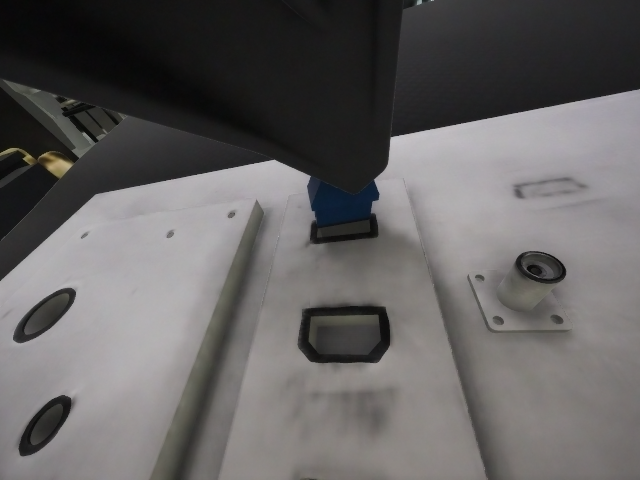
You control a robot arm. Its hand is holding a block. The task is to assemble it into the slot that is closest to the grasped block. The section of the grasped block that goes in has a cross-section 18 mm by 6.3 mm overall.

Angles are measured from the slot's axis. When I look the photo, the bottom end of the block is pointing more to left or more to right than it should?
left

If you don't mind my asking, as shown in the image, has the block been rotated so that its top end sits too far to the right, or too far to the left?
Its top end sits 9° too far to the right.

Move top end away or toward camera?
away

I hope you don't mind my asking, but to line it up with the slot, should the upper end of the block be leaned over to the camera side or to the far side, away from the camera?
Far side

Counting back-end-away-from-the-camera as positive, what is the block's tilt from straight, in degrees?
-6 degrees

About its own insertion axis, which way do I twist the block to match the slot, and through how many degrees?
Clockwise, through 13 degrees.
